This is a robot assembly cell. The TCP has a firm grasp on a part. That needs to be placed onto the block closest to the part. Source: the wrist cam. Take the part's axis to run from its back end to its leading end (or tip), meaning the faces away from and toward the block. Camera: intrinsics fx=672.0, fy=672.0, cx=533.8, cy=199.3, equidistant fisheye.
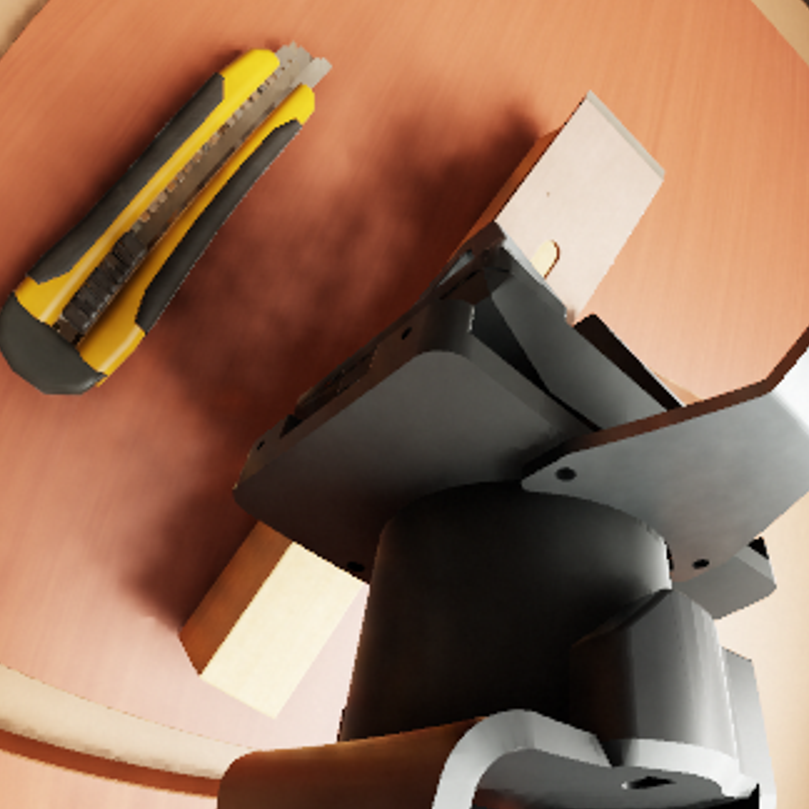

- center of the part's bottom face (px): (497, 321)
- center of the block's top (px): (460, 365)
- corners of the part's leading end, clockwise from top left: (589, 89), (665, 171), (397, 574), (282, 505)
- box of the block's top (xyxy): [196, 108, 630, 721]
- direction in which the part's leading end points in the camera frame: [-0.49, 0.09, 0.86]
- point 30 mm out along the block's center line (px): (514, 358)
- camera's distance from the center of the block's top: 22.7 cm
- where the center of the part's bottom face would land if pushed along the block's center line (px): (462, 329)
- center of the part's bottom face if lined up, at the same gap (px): (497, 360)
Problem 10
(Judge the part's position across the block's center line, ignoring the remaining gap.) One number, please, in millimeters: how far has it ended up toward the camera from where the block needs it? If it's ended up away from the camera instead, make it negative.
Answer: -3 mm
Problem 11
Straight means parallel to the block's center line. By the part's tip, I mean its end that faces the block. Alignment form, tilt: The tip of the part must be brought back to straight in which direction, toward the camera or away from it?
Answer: The tip must be brought back 10.0° toward the camera.
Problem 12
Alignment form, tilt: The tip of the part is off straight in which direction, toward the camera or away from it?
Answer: The tip is off straight by 10.0° away from the camera.
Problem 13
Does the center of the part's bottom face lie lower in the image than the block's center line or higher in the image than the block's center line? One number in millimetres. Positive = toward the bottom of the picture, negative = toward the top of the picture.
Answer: -12
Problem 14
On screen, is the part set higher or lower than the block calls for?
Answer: higher
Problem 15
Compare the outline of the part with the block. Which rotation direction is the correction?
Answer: Clockwise
